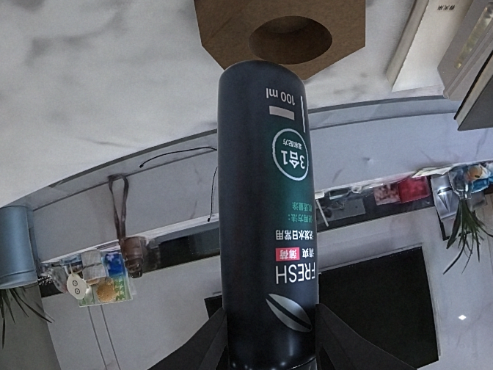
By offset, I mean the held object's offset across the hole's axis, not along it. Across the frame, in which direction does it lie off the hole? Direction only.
left

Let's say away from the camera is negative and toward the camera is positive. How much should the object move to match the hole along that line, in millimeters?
-8 mm

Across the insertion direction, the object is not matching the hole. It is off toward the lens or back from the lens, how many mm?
Toward the lens, 8 mm.

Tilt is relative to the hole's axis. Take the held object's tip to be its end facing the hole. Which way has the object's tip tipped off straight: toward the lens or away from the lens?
Away from the lens, by 2°.

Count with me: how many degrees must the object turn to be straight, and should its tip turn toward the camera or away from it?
2 degrees, toward the camera.

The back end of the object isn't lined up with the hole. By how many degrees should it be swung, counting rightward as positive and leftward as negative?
+10°

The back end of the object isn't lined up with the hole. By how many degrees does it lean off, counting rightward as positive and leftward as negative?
-10°
